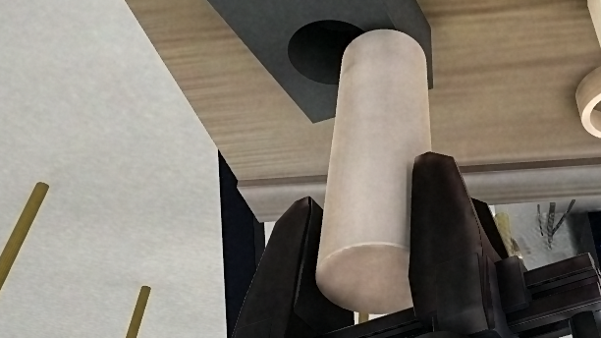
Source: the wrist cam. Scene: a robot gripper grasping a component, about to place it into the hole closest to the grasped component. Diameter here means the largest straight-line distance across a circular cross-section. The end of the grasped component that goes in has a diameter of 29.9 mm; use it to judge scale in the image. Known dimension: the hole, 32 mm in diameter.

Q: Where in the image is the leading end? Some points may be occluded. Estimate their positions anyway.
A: [384, 63]
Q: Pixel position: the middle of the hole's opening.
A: [332, 54]
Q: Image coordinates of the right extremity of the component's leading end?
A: [426, 67]
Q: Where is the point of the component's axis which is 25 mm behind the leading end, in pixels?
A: [382, 109]
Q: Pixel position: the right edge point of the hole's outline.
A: [377, 58]
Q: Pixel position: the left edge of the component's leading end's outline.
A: [342, 59]
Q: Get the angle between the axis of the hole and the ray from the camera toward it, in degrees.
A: 44
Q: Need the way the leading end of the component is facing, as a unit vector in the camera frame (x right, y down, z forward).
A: [0.02, -0.64, 0.77]
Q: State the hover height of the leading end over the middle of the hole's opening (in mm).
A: 3.3
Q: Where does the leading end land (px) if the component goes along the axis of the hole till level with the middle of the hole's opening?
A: [384, 56]
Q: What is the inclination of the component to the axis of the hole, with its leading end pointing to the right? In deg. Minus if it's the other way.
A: 1
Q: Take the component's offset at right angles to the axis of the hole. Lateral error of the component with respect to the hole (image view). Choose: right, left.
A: Right
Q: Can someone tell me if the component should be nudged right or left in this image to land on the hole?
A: It should be nudged left.
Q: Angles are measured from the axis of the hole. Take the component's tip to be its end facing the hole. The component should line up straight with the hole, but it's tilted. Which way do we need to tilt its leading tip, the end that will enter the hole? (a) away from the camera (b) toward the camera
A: b
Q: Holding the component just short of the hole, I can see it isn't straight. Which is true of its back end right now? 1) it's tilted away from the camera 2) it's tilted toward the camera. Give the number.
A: 2
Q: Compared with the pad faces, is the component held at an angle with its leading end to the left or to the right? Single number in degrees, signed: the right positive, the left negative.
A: 1
